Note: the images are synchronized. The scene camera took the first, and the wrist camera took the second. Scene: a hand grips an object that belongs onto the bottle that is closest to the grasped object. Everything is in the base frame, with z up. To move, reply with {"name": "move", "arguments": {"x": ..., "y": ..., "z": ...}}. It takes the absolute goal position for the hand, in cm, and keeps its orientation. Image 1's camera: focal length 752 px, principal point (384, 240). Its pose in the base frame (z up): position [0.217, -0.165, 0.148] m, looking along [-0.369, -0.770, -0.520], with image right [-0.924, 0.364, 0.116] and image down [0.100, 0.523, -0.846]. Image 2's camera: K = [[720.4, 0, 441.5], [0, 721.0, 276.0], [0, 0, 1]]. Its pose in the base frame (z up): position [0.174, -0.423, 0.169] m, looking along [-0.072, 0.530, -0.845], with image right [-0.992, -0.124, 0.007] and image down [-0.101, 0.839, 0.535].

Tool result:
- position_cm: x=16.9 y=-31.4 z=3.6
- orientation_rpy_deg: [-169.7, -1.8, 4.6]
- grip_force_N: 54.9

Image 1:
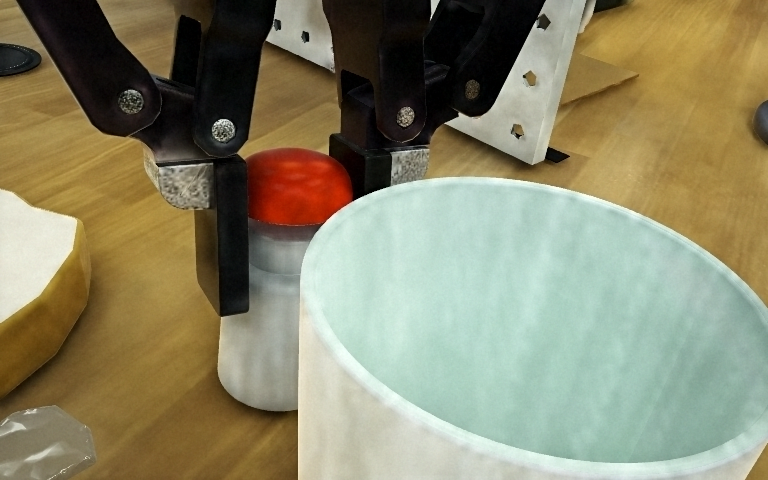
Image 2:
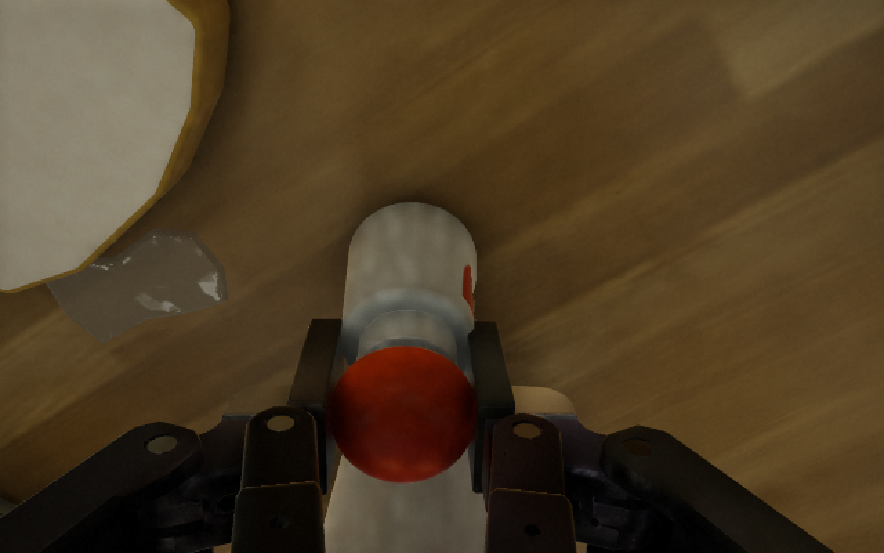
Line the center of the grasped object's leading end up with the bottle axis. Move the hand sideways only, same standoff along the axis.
{"name": "move", "arguments": {"x": 16.9, "y": -31.6, "z": 3.6}}
